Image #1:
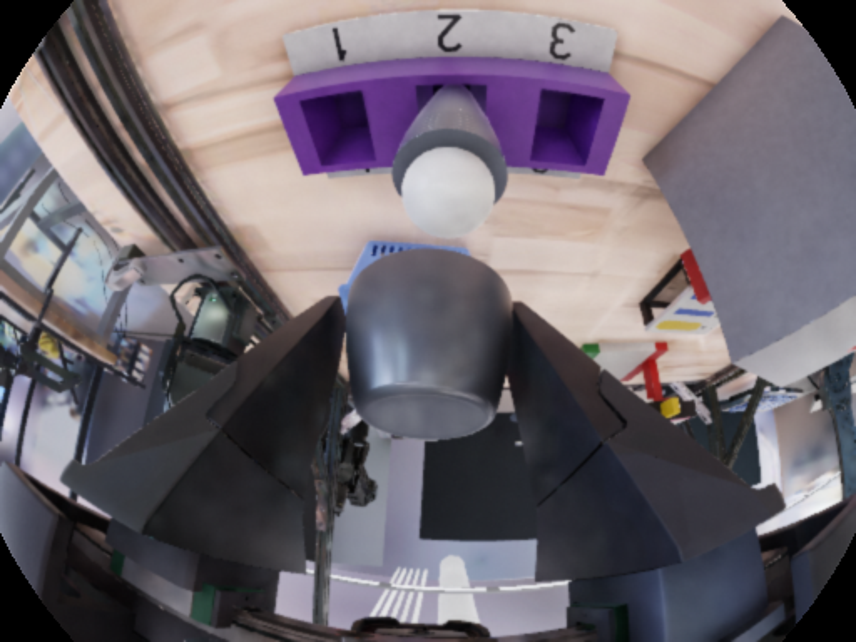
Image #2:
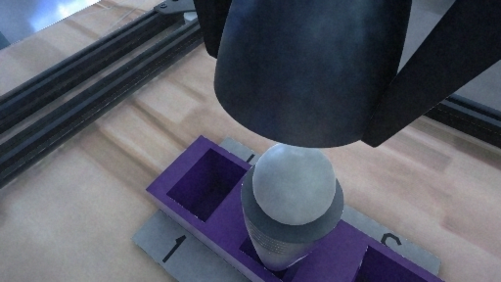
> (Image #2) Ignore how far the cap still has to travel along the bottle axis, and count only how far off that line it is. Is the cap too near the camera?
No

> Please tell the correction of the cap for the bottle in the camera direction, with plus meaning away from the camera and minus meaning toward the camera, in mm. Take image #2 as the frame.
-1.3 mm

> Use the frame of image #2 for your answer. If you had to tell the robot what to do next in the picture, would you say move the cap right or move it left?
I'd say move it right.

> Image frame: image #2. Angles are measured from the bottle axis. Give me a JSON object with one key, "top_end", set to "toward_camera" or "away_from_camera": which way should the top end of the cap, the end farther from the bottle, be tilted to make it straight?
{"top_end": "toward_camera"}

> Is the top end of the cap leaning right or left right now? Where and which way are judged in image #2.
Right

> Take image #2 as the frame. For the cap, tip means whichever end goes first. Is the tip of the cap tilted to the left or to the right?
The tip is tilted to the left.

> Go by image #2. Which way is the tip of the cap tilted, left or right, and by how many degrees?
Left, 5.7 degrees
